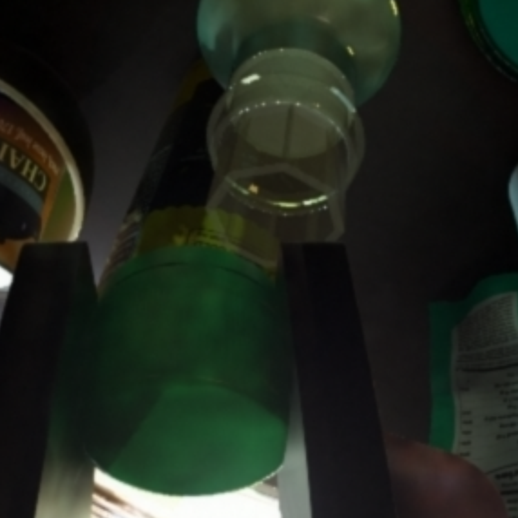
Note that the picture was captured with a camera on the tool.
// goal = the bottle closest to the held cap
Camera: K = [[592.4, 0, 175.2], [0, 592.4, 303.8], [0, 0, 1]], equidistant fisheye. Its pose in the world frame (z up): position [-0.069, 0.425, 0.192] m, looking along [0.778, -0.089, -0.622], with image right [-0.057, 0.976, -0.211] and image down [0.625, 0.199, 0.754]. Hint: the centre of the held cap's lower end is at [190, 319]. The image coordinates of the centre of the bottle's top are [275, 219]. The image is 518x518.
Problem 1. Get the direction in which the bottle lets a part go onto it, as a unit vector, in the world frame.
[0.00, 0.00, -1.00]

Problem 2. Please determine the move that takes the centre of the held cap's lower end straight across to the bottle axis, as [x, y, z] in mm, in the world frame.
[-4.5, 8.6, 0.0]

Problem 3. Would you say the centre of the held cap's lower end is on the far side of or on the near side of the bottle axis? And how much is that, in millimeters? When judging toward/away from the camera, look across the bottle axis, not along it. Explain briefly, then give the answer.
Leading end at [190, 319], bottle at [275, 219]
Gap along the axis ≈ 17.3 mm
Pushed straight on, it lands at [212, 229]
Its miss has a component of 22.7 px to the far side
Scale that way ≈ 5.04 px/mm
Offset = 22.7 / 5.04 = 4.5 mm
Answer: far side, 4.5 mm

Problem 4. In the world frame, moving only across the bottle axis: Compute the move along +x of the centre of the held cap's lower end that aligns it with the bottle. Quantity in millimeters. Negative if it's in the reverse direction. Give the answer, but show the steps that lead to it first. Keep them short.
Move right ≈ 8.6 mm, along [0.00, 1.00, 0.00]
Move to the far side ≈ -4.5 mm, along [1.00, 0.00, 0.00]
x: 8.6 × 0.0 + -4.5 × 1.0 = -4.5 mm
Answer: -4.5

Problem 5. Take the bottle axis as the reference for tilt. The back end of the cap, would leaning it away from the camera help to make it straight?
Yes

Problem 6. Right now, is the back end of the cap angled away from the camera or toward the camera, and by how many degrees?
Toward the camera, 8 degrees

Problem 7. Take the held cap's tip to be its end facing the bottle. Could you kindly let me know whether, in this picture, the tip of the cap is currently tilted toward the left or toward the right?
The tip is tilted toward the left.

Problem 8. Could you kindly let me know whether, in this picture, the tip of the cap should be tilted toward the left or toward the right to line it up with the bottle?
The tip should be tilted toward the right.

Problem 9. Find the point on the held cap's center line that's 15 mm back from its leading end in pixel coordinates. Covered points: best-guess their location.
[186, 412]

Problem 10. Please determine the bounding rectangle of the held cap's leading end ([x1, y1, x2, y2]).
[96, 244, 284, 380]

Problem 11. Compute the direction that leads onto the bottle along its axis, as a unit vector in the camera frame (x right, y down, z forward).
[0.21, -0.75, 0.62]

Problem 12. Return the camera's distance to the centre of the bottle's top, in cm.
8.5 cm

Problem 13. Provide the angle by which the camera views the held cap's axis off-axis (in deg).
44°

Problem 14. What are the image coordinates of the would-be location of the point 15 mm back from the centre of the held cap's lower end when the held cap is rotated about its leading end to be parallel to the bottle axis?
[164, 419]
